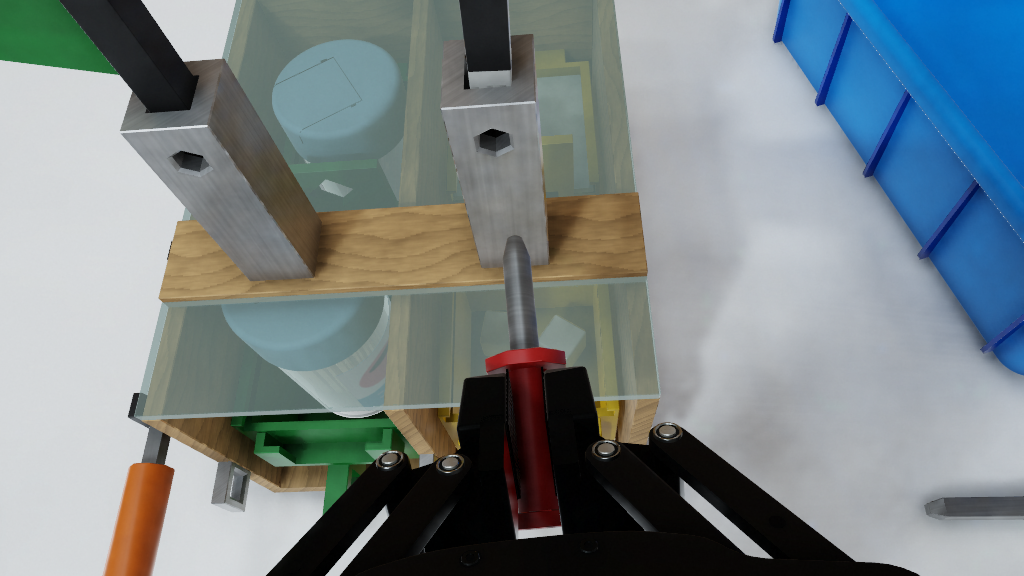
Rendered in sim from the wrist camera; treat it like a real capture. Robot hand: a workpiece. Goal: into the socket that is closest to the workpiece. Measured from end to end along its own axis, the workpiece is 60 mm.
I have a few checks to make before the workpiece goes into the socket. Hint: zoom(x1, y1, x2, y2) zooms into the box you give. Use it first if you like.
zoom(330, 60, 660, 390)
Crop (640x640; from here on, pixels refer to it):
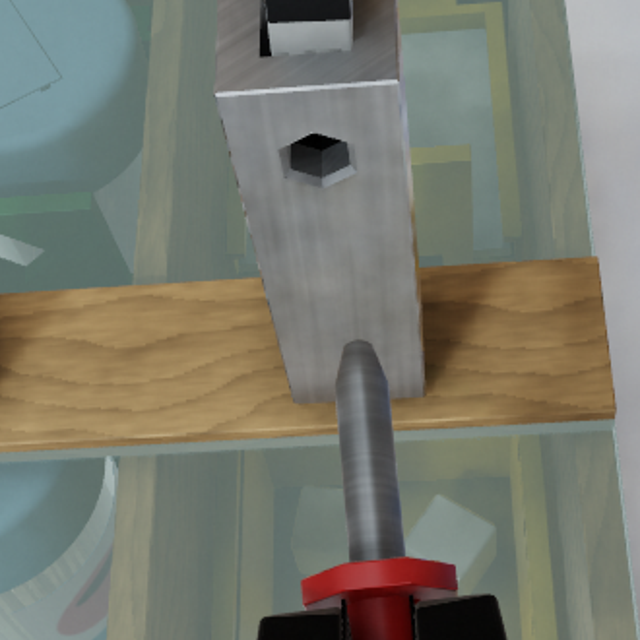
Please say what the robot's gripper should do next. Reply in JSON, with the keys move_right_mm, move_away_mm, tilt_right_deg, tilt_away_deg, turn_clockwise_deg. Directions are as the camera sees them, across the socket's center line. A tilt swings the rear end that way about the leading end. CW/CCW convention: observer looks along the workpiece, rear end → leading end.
{"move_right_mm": -4.2, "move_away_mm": -7.1, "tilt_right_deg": -4, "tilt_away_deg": -8, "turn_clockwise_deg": 0}
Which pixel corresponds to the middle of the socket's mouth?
x=318, y=160
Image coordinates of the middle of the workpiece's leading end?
x=357, y=344
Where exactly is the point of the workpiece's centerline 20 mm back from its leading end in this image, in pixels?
x=373, y=515
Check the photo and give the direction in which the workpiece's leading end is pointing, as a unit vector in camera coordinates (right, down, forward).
[-0.08, -0.94, 0.34]
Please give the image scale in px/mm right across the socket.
8.7
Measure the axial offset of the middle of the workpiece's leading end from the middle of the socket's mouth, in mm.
20.4
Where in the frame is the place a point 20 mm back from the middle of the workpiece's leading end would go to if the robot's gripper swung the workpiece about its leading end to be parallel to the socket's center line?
x=360, y=506
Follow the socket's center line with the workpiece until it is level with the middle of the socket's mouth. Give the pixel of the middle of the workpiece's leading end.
x=354, y=199
